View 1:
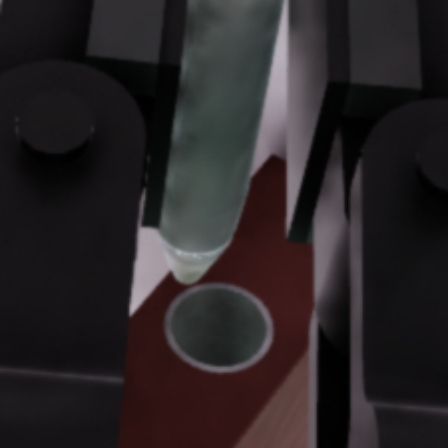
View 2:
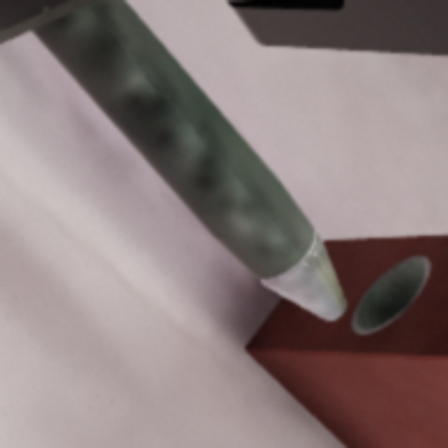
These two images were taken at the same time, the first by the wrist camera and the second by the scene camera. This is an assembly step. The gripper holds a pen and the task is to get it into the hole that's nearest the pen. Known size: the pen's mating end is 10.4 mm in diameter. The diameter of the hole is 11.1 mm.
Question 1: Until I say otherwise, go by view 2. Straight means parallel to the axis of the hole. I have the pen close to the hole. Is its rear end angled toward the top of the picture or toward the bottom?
Top

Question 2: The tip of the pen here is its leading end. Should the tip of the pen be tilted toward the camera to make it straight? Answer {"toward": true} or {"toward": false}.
{"toward": true}

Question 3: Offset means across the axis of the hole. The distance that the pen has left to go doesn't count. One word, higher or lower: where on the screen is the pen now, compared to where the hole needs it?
lower

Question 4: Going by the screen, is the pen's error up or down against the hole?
The error is down on the screen.

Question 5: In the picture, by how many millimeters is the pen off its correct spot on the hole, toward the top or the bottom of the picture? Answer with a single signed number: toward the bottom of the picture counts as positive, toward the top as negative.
+6 mm
